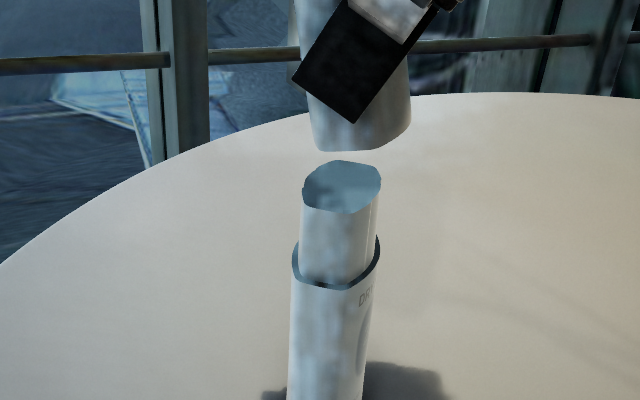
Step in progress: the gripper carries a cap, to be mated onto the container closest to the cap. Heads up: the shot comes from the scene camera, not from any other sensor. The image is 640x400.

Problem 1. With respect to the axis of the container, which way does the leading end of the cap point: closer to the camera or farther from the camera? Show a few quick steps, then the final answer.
If it were straight, the cap would be seen about 69° from end-on
It's seen about 73° from end-on
Its upper end leans 73 - 69 = 4° farther from the camera, so its leading end points closer to the camera
Final answer: closer

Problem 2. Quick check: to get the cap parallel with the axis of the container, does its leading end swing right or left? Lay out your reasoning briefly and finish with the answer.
Leading end at (363, 126)
10 mm back along its center line: (359, 95)
If it were straight, that would be at (366, 96)
The difference has a component of 6.5 px left
At about 3.21 px/mm, that's 6.5 / 3.21 = 2.0 mm
Its upper end leans asin(2.0 / 10) = 12° that way, so its leading end points right
Final answer: left
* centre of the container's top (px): (342, 183)
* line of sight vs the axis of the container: 63°
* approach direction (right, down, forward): [-0.06, 0.88, 0.48]
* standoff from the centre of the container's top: 20.9 mm
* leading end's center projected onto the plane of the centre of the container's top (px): (357, 184)
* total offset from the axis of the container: 5.0 mm
